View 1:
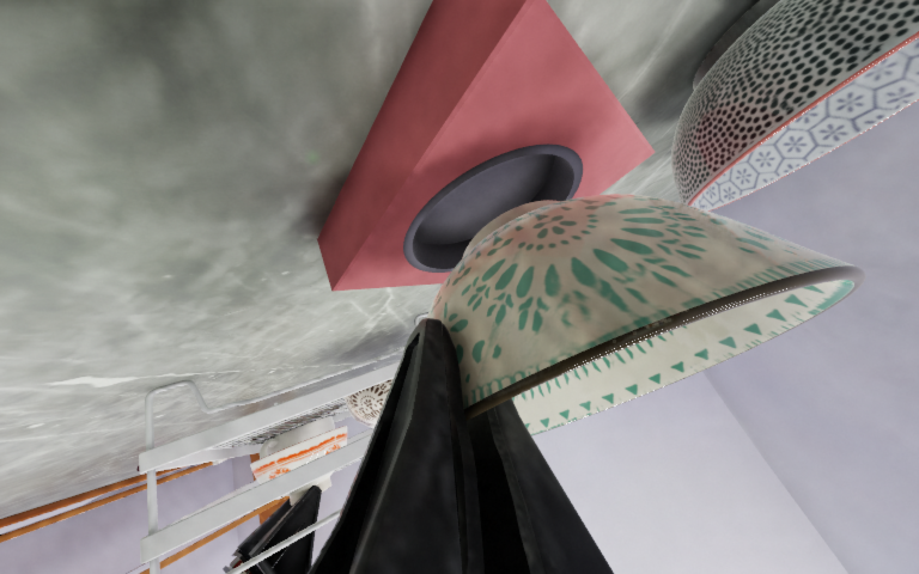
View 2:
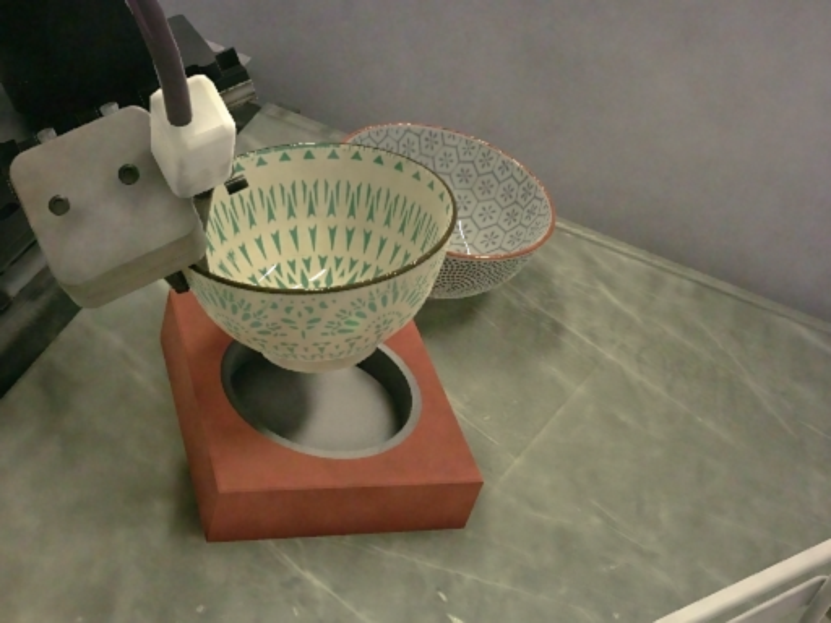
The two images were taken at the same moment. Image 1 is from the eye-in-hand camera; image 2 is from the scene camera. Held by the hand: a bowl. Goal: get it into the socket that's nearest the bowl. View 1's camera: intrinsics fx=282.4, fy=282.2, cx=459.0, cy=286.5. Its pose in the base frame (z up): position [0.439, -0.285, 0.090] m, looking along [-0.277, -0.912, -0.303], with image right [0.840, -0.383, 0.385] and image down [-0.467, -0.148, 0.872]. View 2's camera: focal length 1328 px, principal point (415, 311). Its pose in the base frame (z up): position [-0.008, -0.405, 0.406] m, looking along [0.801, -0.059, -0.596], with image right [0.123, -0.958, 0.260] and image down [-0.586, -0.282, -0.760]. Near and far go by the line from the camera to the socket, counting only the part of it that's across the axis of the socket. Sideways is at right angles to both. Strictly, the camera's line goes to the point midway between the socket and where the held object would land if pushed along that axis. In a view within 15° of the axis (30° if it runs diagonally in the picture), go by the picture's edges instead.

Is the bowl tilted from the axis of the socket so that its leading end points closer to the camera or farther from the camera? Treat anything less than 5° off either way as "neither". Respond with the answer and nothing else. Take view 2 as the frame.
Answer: neither
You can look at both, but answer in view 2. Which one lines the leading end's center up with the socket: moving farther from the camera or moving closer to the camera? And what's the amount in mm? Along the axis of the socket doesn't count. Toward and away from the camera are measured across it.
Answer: closer, 5 mm
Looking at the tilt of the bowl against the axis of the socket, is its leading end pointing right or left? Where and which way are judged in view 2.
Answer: right
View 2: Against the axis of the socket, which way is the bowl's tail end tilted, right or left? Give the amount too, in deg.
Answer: left, 16°
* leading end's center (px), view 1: (520, 251)
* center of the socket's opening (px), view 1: (493, 224)
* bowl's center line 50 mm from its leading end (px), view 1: (581, 360)
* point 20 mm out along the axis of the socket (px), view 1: (512, 259)
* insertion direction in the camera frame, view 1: [-0.39, -0.87, 0.30]
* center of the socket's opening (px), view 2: (322, 383)
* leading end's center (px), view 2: (319, 336)
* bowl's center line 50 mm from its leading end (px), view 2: (312, 235)
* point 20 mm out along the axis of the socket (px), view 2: (332, 349)
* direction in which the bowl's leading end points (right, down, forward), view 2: [0.01, 0.82, 0.57]
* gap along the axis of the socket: 21 mm
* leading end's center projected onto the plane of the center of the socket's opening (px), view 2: (309, 372)
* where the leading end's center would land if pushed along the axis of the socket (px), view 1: (499, 212)
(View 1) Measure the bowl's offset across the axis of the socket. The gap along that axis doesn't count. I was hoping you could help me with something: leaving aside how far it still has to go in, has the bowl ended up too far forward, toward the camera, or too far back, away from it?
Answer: forward
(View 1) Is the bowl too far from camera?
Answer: No
